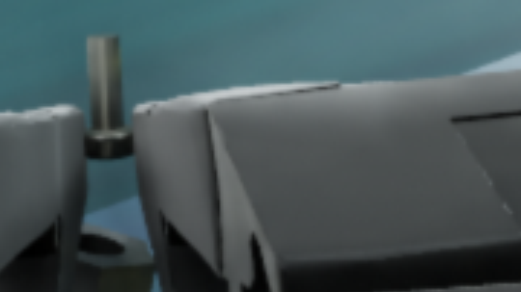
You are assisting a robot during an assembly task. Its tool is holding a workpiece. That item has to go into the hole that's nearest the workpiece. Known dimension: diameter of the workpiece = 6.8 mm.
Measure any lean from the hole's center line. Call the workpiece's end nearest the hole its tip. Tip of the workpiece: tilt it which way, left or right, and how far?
14° to the left

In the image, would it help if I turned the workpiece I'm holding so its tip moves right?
No

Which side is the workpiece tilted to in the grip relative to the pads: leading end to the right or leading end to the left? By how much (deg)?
0°

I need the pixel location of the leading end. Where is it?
(110, 154)

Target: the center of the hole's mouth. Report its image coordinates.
(94, 244)

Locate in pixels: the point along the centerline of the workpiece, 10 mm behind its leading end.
(105, 71)

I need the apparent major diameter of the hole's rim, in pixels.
64

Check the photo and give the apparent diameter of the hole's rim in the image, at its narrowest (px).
20

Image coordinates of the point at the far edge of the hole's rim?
(96, 234)

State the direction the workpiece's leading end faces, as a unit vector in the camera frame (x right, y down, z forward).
[0.05, 1.00, 0.00]

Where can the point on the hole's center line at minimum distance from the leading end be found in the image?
(111, 154)

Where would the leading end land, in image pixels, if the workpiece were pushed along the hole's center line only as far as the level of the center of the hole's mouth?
(92, 243)

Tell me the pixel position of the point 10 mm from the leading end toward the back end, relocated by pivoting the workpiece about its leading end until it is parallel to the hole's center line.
(126, 72)
